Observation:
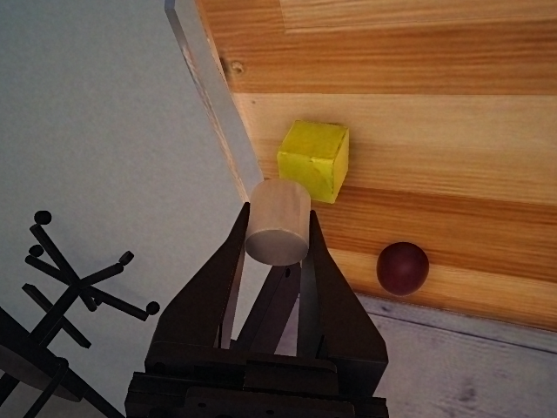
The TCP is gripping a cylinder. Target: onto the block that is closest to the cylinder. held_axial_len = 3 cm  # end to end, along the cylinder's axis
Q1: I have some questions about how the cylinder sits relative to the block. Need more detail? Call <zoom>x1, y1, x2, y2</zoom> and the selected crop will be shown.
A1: <zoom>230, 110, 380, 260</zoom>
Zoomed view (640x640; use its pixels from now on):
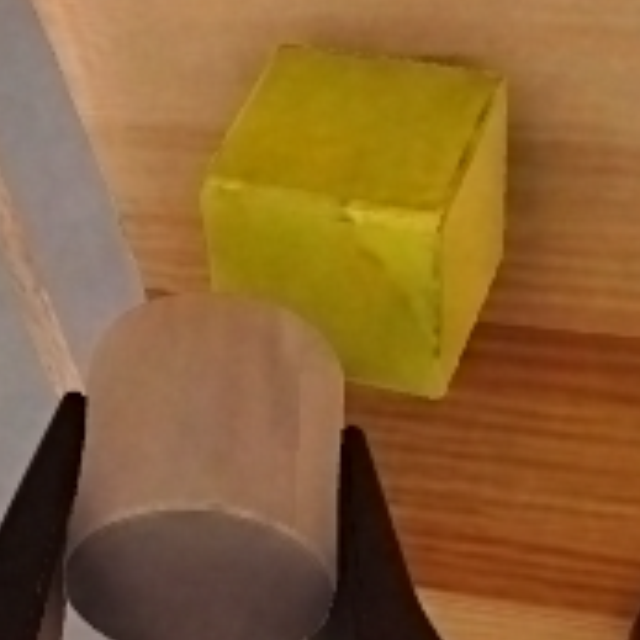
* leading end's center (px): (216, 375)
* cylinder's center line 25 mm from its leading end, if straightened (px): (130, 536)
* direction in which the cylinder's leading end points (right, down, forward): [0.07, -0.76, 0.64]
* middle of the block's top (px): (320, 297)

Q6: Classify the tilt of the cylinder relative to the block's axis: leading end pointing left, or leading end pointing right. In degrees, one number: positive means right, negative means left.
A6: -17
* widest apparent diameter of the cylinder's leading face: 255 px
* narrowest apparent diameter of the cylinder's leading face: 168 px
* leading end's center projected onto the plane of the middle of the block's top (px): (265, 281)
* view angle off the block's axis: 46°
